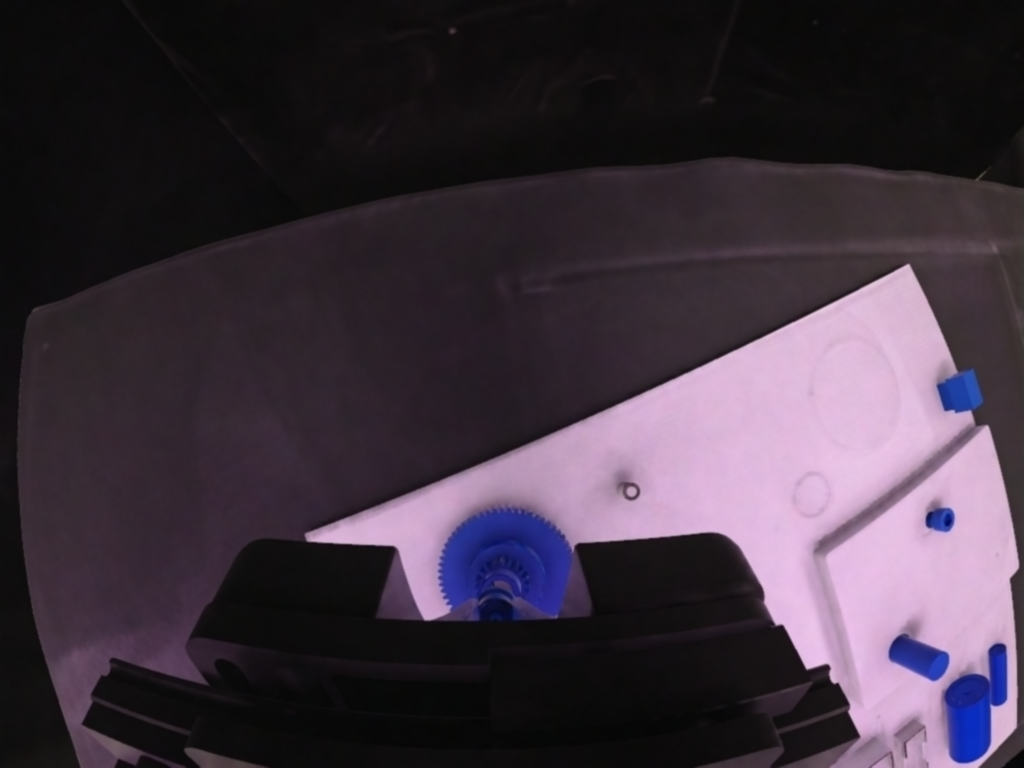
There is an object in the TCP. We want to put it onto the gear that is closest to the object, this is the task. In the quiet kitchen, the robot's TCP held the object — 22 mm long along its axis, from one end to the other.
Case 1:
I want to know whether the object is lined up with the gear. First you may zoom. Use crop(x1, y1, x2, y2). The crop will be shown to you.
crop(470, 540, 570, 640)
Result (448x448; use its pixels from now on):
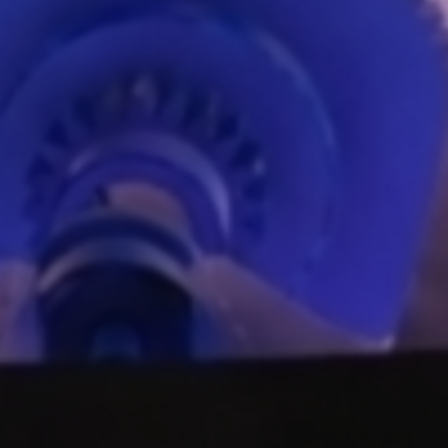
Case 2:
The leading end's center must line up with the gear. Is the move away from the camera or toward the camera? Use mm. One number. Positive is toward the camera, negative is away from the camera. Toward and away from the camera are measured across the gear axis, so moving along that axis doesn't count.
0.9
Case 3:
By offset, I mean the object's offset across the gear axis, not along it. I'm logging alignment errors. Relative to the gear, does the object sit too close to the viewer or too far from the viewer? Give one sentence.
It sits too far from the viewer.
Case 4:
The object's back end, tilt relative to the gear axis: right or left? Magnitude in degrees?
right, 5°
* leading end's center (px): (117,290)
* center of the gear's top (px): (133,240)
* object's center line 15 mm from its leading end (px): (116,347)
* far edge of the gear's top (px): (107,320)
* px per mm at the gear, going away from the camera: 11.1
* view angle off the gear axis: 15°
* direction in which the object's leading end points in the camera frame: [-0.02, 0.16, 0.99]
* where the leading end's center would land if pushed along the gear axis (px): (130,249)
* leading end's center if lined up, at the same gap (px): (121,280)
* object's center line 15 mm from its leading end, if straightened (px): (99,345)
